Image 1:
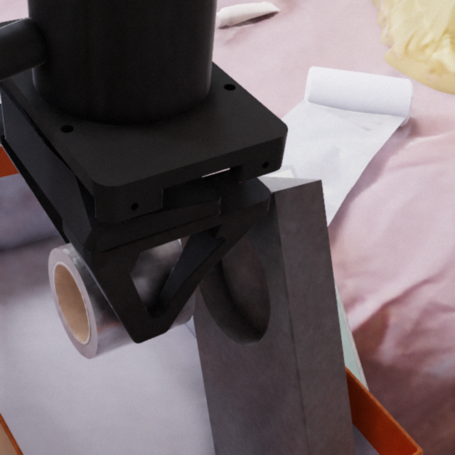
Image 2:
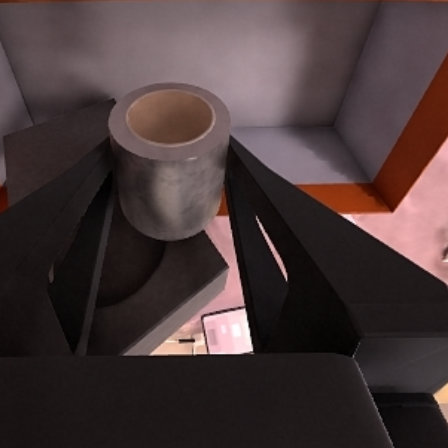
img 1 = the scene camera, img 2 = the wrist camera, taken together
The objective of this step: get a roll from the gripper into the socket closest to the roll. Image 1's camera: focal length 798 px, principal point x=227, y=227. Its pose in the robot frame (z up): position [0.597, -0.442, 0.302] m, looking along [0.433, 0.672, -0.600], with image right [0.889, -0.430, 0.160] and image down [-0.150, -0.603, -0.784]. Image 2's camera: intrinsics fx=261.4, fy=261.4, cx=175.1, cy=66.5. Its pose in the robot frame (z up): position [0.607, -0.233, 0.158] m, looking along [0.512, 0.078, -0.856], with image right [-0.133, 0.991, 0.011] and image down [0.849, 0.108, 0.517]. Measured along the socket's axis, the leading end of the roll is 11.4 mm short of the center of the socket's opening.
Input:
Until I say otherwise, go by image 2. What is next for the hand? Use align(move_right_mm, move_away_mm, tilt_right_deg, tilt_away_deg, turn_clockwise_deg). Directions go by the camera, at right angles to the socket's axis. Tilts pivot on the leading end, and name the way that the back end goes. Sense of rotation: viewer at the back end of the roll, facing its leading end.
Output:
align(-28.9, -6.2, -1, -3, 0)

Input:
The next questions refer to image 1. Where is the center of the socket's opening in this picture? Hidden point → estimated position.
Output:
x=230, y=282

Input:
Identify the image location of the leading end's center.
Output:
x=167, y=271

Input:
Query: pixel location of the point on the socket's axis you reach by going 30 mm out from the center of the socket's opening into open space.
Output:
x=163, y=303

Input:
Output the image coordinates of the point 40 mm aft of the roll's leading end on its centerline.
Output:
x=78, y=301

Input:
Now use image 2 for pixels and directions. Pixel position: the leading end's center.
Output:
x=170, y=188

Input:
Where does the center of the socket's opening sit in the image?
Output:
x=109, y=230

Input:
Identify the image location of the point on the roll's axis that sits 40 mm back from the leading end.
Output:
x=170, y=119

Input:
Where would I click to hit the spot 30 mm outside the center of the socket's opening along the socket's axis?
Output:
x=98, y=188

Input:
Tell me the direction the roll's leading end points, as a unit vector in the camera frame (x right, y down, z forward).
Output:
[0.00, 0.88, 0.47]

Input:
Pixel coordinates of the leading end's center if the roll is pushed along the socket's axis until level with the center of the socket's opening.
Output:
x=170, y=203

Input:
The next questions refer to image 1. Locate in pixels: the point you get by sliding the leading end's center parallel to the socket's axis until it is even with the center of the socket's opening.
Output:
x=190, y=264
